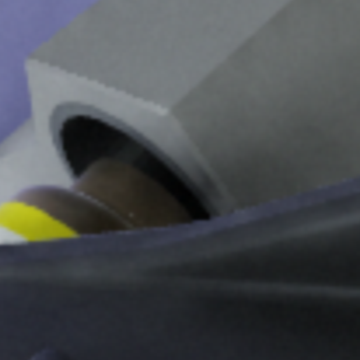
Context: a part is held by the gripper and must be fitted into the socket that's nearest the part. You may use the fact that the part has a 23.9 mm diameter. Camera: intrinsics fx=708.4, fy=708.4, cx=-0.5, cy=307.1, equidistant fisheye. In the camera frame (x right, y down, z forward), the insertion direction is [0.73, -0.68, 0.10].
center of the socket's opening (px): [145, 211]
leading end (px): [145, 213]
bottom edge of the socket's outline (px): [227, 300]
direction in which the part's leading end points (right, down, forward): [0.67, -0.72, 0.17]
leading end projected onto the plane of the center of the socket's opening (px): [160, 199]
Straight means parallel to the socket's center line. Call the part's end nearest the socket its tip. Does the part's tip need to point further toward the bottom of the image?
Yes
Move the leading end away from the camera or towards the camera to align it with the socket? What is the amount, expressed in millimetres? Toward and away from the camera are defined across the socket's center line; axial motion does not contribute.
away, 6.4 mm
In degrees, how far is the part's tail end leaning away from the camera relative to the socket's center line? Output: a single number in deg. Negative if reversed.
-4
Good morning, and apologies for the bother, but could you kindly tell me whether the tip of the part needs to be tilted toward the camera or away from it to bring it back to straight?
Toward
